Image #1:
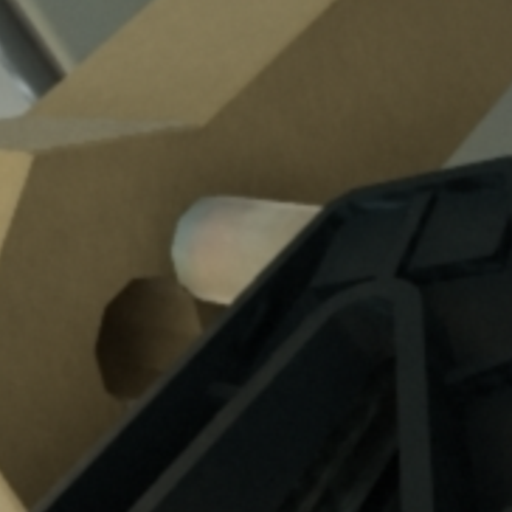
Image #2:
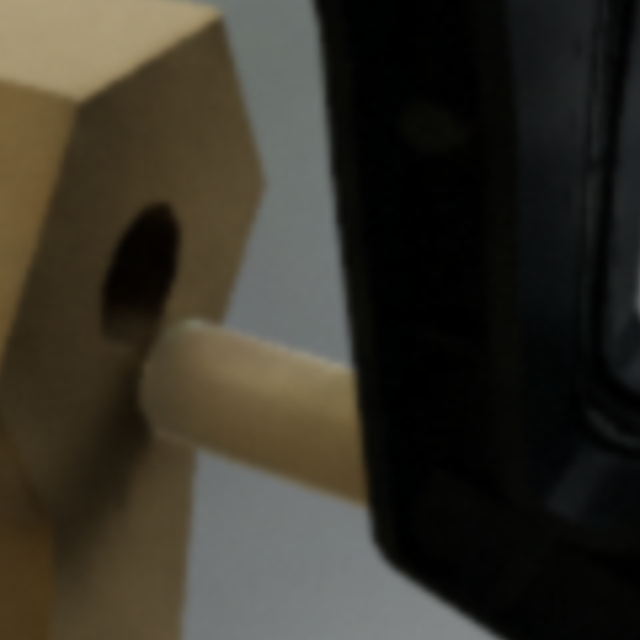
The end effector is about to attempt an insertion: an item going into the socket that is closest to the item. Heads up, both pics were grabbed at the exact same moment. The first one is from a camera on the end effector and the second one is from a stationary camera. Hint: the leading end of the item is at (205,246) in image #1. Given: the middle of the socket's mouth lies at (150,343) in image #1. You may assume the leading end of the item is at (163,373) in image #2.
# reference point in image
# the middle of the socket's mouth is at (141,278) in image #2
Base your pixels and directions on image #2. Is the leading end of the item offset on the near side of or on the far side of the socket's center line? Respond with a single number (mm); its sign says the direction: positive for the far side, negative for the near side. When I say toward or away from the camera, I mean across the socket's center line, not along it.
6.0
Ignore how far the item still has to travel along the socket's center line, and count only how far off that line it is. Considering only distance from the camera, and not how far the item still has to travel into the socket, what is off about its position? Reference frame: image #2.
It is too far from the camera
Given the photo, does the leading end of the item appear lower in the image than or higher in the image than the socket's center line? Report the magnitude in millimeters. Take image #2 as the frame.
lower, 5.0 mm
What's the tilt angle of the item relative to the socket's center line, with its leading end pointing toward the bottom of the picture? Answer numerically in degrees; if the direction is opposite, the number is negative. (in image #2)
0
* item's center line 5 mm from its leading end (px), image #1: (253,253)
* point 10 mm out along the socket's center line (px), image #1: (248,362)
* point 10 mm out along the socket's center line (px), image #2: (303,328)
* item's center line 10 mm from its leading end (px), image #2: (320,425)
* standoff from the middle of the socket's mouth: 0.5 mm
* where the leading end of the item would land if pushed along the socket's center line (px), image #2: (155,370)
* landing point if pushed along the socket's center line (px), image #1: (200,245)
